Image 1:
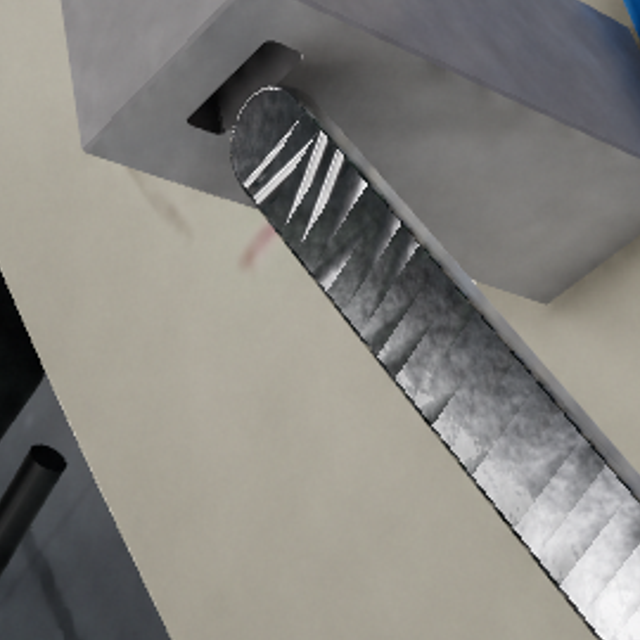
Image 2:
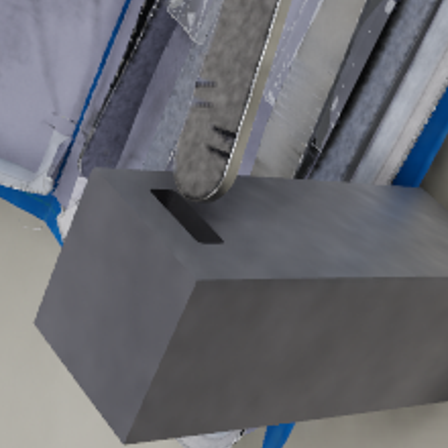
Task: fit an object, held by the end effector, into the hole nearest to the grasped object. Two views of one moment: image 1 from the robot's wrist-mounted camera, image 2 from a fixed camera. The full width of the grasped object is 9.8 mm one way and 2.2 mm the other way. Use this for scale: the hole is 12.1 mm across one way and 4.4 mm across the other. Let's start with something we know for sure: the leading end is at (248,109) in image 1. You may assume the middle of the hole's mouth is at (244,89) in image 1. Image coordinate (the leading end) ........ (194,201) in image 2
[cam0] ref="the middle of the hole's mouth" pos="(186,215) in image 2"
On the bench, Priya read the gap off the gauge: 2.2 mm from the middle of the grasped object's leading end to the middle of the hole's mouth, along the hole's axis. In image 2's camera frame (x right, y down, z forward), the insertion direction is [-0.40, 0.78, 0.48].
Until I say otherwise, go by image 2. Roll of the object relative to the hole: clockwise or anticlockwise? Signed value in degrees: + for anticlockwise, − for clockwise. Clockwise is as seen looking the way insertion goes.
2
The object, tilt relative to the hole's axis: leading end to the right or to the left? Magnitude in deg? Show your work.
Leading end at (194,201)
20 mm back along its center line: (242,43)
If it were straight, that would be at (259,55)
The difference has a component of 20.5 px to the left
At about 8.52 px/mm, that's 20.5 / 8.52 = 2.4 mm
Its rear end leans asin(2.4 / 20) = 7° that way, so its leading end points to the right
So: right, 7°
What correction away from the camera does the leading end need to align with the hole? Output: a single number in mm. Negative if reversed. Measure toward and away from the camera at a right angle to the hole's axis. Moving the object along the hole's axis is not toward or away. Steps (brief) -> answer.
Image 2: leading end at (194,201), hole at (186,215)
Image 1: leading end at (248,109), hole at (244,89)
Let g be the gap along the axis, d the offset away from image 2's camera, and s the offset to the right in image 2
s ≈ 0.1 mm
In image 2 it looks 2.0 mm out along the axis: 0.91 g + 0.41 d = 2.0
In image 1 it looks -0.1 mm across the axis (right is positive): 1.0 d - 0.03 s = -0.1
Solving: g = 2.2 mm, d = -0.1 mm
So: 0.1
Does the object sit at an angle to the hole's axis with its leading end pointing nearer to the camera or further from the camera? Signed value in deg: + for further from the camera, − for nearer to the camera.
-19
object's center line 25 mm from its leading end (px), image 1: (402,295)
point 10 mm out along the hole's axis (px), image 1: (266,178)
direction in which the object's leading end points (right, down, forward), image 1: [-0.53, -0.56, 0.63]
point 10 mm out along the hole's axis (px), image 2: (217,145)
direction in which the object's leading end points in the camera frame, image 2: [-0.30, 0.93, 0.20]
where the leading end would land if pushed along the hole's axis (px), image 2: (187,216)
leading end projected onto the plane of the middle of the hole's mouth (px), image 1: (243,90)
